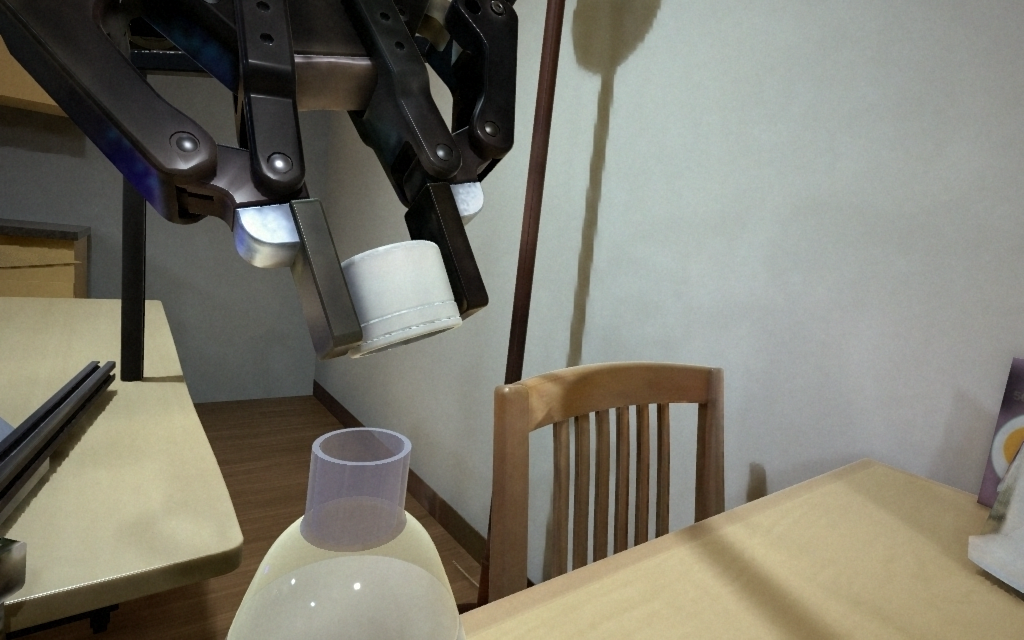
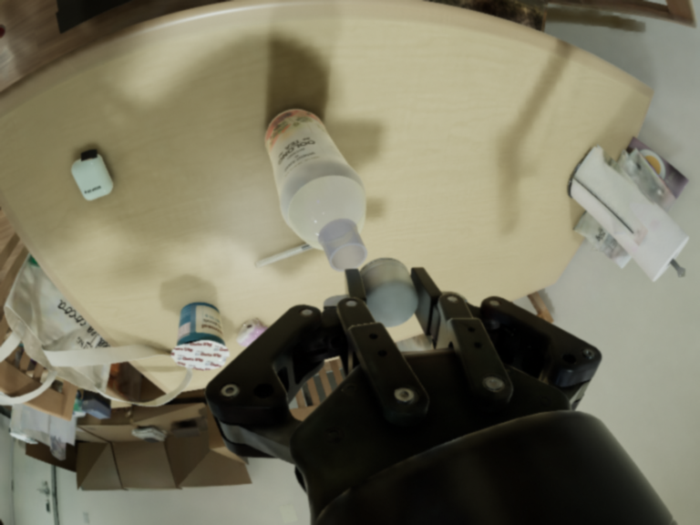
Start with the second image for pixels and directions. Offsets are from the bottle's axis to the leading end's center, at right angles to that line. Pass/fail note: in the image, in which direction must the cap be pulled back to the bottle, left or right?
Left
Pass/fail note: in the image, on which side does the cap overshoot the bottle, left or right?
Right
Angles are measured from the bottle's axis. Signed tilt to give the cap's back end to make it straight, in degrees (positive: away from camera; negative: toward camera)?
+25°
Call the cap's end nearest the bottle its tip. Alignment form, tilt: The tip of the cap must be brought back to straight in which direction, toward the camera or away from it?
The tip must be brought back 25° toward the camera.
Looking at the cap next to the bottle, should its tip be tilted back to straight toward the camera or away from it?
Its tip should be tilted back toward the camera.
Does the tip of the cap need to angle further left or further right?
Further left
